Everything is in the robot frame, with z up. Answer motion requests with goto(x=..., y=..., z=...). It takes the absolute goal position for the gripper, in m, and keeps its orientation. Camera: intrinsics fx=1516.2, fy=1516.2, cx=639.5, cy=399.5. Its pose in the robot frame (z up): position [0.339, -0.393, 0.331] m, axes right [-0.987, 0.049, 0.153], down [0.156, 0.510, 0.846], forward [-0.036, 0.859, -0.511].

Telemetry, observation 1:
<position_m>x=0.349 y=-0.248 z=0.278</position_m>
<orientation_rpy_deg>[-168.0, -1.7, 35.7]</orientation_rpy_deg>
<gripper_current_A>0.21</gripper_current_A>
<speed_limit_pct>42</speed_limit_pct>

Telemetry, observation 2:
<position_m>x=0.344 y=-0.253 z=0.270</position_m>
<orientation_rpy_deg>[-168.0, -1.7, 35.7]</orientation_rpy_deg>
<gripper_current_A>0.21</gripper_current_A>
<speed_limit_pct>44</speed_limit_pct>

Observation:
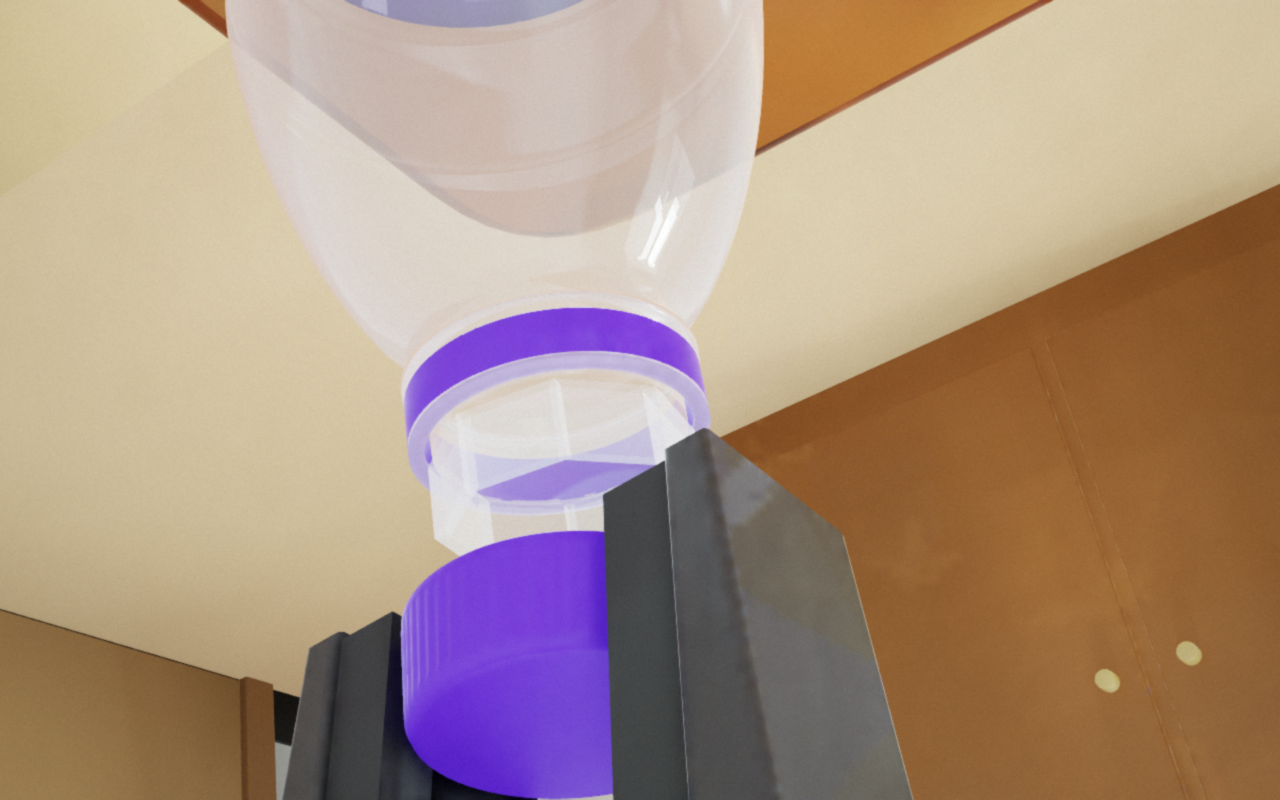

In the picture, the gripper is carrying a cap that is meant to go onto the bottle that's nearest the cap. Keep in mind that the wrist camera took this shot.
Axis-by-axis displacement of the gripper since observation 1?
x=-0.005 y=-0.005 z=-0.008

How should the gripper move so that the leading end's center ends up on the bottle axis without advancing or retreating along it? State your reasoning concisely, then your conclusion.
Now at x=0.344 y=-0.253 z=0.270
Move by x=-0.002 y=-0.005 z=0.000
x: 0.344 - 0.002 = 0.342
y: -0.253 - 0.005 = -0.258
z: 0.270 + 0.000 = 0.270
Answer: goto(x=0.342, y=-0.258, z=0.270)
